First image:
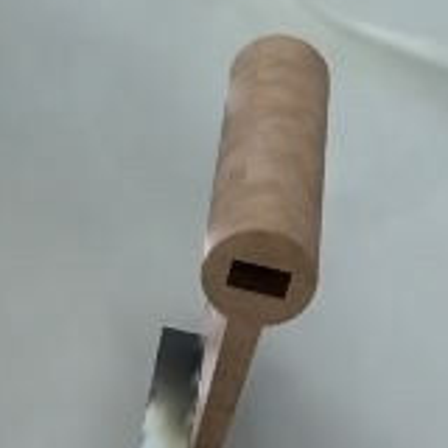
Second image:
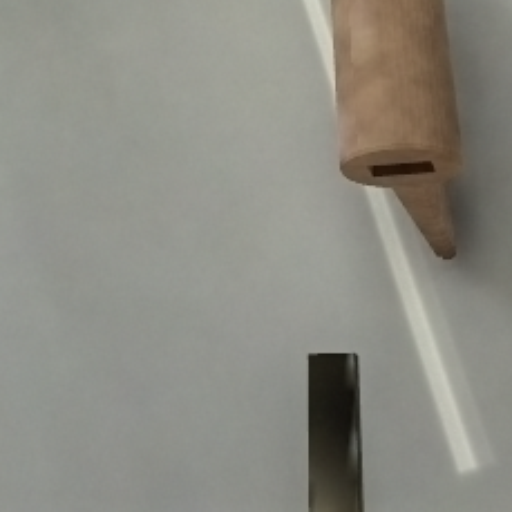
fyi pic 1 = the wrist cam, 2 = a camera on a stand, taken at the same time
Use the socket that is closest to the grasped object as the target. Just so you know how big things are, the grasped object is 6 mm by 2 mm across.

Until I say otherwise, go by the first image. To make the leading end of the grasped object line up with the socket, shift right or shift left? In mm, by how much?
right, 9.2 mm
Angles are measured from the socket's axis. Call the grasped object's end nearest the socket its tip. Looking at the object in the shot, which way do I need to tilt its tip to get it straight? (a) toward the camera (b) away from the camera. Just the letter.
a
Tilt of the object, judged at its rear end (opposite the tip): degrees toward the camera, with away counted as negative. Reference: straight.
2.1°
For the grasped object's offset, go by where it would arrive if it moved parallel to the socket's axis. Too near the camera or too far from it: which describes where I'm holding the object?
Too near the camera.
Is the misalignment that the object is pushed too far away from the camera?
No
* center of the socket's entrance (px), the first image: (258, 279)
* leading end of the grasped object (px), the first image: (183, 337)
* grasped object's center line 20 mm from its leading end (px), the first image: (167, 427)
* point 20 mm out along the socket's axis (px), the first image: (250, 362)
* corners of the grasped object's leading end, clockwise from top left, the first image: (162, 325), (207, 336), (204, 348), (159, 338)
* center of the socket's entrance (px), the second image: (401, 169)
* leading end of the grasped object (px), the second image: (333, 355)
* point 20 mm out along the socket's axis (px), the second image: (415, 327)
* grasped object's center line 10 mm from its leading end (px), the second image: (335, 448)
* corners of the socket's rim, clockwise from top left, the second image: (366, 166), (431, 161), (436, 172), (373, 177)
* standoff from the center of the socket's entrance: 23.5 mm
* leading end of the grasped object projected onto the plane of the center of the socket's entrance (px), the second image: (324, 165)
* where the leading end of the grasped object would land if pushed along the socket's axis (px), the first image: (198, 239)
